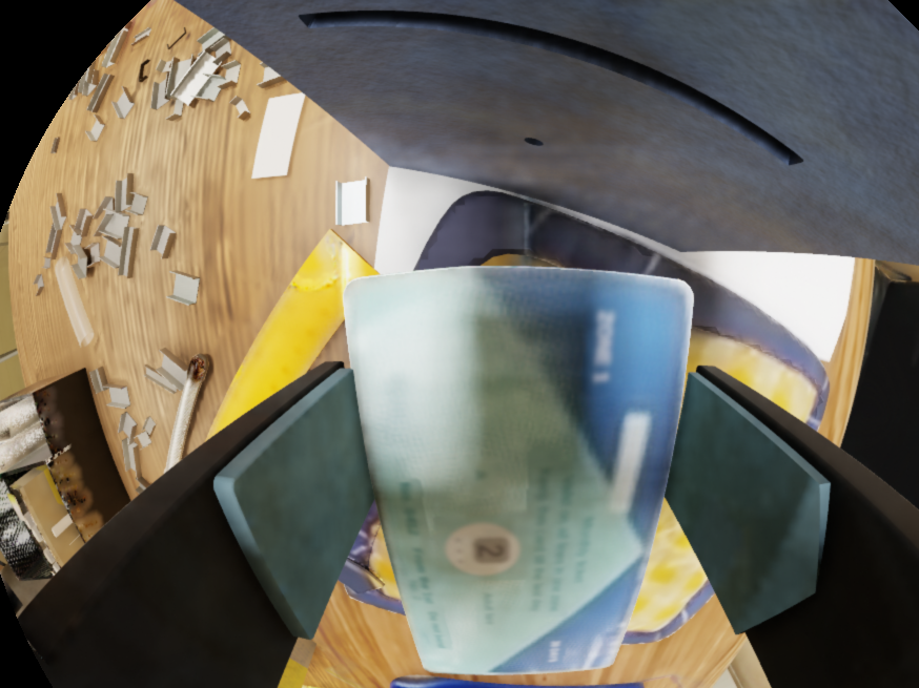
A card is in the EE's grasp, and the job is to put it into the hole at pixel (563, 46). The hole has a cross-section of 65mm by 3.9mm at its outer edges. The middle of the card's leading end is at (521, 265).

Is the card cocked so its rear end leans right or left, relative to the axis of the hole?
right
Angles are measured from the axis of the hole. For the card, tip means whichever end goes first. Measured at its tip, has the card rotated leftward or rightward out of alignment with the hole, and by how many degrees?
Leftward, 15°
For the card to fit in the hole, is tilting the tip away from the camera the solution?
Yes
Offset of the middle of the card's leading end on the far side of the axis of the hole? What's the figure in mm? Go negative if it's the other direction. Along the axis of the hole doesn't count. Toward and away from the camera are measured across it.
23.7
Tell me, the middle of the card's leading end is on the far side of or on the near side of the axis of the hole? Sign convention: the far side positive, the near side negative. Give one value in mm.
23.7
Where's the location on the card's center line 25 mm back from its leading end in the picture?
(520, 407)
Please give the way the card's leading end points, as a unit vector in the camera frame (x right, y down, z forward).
[0.01, -0.93, -0.37]
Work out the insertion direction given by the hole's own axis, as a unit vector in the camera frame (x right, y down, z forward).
[0.27, -0.91, -0.32]
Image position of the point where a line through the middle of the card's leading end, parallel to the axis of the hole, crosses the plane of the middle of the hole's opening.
(564, 125)
